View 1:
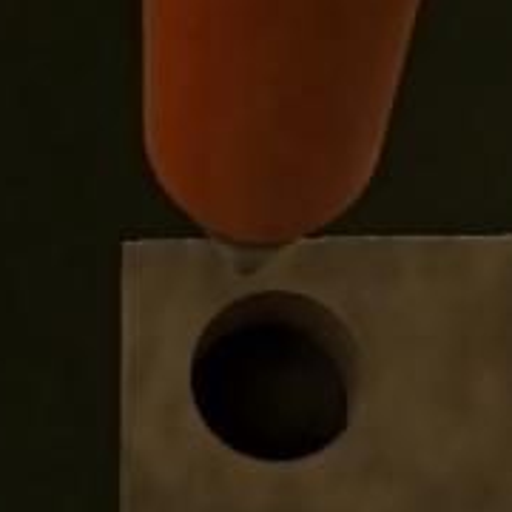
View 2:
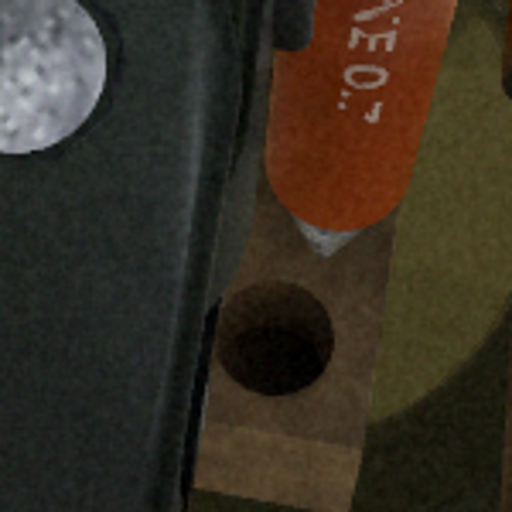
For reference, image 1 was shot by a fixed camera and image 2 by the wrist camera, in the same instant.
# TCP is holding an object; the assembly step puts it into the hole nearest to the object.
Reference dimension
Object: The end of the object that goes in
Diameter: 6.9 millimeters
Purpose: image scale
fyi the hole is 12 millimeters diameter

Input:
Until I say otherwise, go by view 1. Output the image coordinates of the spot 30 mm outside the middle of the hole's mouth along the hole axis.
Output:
(308, 286)
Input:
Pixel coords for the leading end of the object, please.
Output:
(245, 263)
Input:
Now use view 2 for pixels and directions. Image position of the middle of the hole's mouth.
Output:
(274, 337)
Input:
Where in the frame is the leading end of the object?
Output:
(322, 251)
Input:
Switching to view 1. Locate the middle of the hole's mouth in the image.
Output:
(277, 375)
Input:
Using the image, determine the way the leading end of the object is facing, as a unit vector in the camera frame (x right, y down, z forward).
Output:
[-0.07, 0.23, 0.97]
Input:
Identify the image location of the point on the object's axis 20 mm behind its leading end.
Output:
(260, 147)
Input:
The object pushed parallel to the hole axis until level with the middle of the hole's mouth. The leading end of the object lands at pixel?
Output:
(226, 347)
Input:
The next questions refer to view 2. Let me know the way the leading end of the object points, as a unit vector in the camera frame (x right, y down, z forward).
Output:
[-0.04, 0.51, 0.86]
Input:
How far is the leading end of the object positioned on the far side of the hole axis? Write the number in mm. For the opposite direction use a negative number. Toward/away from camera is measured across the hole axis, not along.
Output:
-2
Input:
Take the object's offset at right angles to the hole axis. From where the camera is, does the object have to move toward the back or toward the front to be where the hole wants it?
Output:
back
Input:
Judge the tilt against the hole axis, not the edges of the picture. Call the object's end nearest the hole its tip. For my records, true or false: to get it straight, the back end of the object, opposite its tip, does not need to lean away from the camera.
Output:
False
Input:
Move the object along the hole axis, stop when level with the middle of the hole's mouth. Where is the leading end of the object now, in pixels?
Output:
(304, 362)
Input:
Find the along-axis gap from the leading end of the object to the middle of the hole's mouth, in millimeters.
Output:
27
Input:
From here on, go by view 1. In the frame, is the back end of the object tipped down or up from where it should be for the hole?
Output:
up
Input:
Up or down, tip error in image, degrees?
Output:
Down 4.9°
